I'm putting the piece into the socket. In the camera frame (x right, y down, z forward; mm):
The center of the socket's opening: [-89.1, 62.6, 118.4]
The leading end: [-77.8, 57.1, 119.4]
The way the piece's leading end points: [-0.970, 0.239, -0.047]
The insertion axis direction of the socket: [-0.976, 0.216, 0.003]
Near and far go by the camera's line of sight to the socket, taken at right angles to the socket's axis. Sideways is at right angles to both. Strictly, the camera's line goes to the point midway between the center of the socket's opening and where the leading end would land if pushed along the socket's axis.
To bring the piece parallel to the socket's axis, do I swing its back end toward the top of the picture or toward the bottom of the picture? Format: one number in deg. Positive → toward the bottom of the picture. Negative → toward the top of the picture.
2
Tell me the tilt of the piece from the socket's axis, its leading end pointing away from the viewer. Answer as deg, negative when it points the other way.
-2
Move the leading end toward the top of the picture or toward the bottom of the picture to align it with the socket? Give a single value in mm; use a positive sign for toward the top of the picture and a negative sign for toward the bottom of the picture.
-3.2
